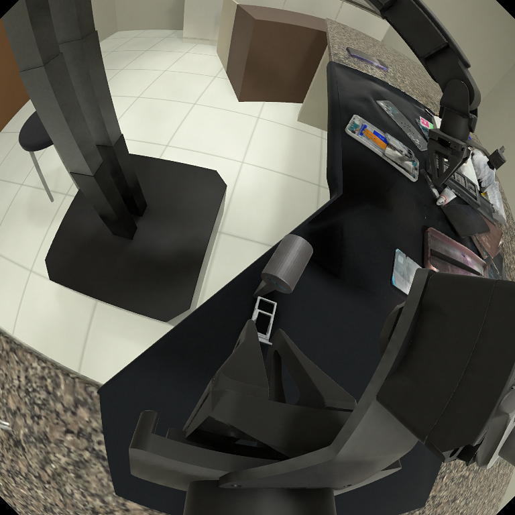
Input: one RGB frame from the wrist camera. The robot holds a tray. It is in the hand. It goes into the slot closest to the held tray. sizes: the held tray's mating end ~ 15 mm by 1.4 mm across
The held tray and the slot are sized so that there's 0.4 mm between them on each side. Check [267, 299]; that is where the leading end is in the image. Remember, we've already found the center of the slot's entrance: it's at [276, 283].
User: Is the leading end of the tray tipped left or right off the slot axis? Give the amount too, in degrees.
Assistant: 15 degrees left
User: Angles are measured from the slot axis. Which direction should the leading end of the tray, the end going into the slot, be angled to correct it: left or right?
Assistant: right
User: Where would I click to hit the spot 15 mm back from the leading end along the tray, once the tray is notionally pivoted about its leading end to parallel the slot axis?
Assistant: [256, 317]
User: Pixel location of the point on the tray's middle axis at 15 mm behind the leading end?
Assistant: [263, 318]
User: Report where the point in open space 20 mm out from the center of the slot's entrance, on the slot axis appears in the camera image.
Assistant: [262, 306]
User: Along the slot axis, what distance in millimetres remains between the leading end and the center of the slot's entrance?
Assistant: 14 mm
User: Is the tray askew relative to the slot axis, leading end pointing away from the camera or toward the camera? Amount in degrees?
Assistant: 14 degrees away
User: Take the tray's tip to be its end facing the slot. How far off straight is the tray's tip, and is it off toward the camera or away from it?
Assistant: 14°, away from the camera
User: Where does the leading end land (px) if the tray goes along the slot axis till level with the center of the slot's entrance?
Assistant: [276, 283]
